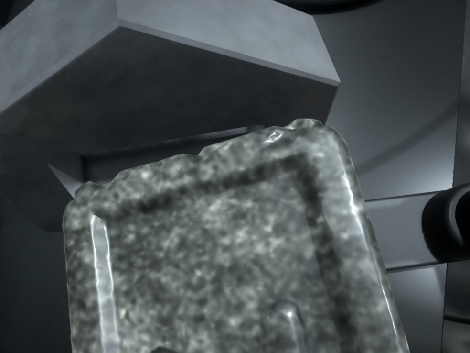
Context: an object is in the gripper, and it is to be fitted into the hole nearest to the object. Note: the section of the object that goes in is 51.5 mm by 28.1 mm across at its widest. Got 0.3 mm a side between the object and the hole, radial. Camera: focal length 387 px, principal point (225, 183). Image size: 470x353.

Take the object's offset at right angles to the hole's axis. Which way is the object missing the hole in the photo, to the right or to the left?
It's missing it to the right.
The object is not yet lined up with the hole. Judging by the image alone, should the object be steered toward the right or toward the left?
Toward the left
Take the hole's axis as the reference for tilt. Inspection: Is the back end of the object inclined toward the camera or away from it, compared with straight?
The back end is inclined 8.9° away from the camera.
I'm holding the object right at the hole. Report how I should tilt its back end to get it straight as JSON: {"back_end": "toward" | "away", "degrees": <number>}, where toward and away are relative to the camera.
{"back_end": "toward", "degrees": 8.9}
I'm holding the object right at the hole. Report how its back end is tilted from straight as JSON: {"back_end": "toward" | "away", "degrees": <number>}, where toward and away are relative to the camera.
{"back_end": "away", "degrees": 8.9}
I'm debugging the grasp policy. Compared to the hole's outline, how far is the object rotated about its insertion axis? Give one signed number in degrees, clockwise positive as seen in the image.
-16.9°
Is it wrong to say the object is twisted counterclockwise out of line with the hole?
No
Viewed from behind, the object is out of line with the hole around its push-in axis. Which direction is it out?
Counterclockwise
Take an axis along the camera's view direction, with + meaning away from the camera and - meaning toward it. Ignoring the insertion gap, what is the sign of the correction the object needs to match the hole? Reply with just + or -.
+
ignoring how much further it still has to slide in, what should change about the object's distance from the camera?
make it farther
